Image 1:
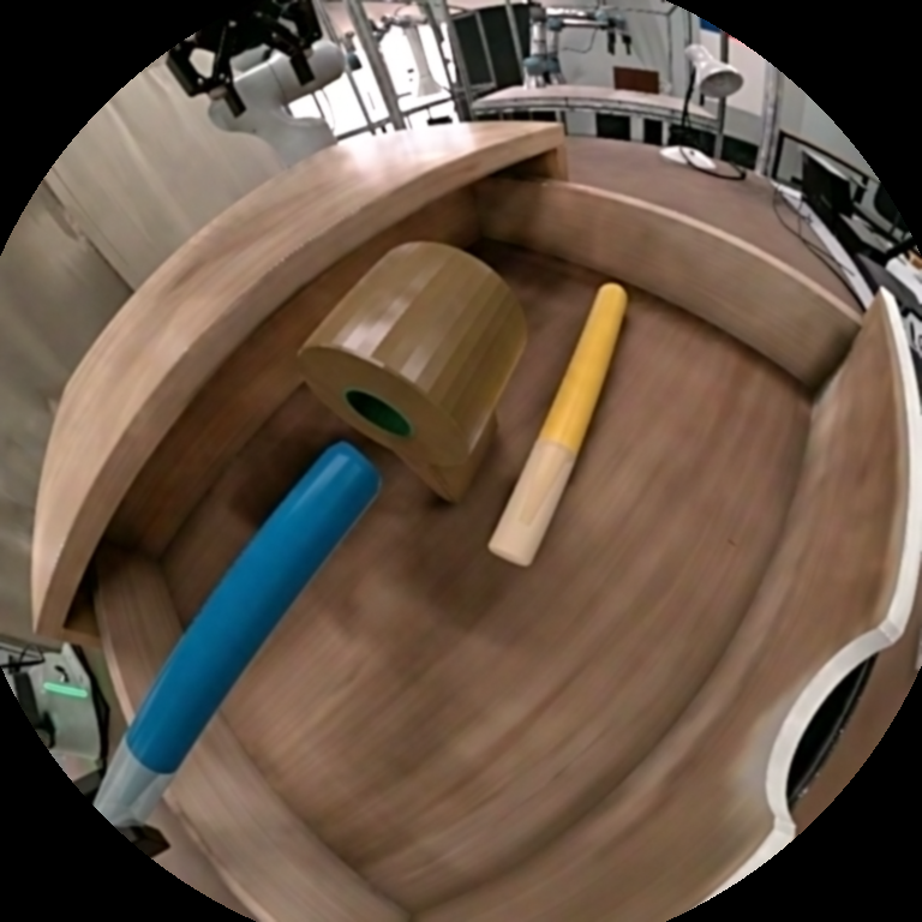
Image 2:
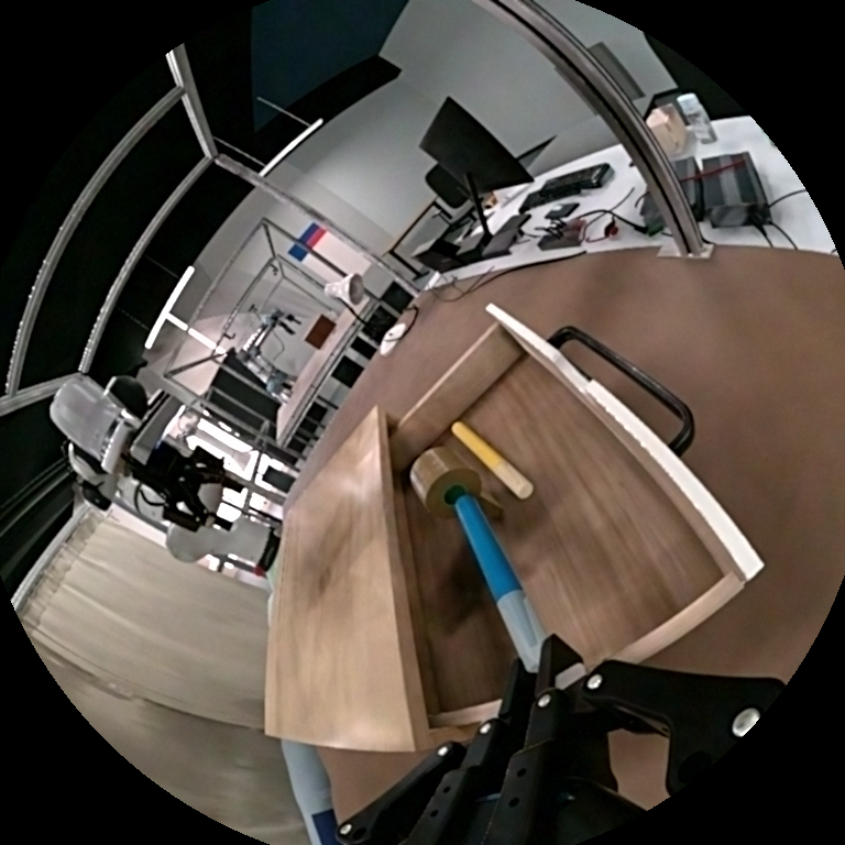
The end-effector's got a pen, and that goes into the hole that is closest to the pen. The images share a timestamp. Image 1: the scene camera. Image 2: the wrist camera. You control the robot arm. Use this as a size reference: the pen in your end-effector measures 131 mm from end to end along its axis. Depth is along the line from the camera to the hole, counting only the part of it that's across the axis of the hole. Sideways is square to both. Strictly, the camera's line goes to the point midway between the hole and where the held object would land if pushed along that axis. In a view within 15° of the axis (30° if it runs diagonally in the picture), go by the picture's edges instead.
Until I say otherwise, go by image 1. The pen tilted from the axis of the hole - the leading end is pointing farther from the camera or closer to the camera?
Farther
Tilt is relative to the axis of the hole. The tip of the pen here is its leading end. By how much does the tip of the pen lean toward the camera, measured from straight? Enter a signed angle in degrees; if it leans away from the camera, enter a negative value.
-5°
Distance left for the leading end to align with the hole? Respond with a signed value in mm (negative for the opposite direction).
2.4
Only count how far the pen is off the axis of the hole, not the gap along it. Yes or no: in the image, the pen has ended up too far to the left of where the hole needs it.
No
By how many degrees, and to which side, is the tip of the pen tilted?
10° to the right
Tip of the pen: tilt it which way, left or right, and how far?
10° to the left
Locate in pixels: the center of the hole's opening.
(377, 413)
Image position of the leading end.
(361, 460)
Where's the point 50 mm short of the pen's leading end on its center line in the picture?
(224, 635)
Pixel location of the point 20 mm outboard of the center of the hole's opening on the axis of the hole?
(332, 488)
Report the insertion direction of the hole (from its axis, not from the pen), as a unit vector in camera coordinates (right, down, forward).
[0.44, -0.84, 0.31]
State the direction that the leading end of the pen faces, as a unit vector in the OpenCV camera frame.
[0.54, -0.73, 0.43]
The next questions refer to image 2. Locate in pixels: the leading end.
(464, 502)
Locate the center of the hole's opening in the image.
(454, 495)
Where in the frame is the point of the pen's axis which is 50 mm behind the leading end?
(486, 548)
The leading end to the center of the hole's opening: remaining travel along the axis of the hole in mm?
11.2 mm
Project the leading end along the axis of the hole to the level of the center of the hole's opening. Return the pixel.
(457, 493)
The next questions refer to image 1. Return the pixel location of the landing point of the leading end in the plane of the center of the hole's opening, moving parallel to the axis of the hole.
(386, 419)
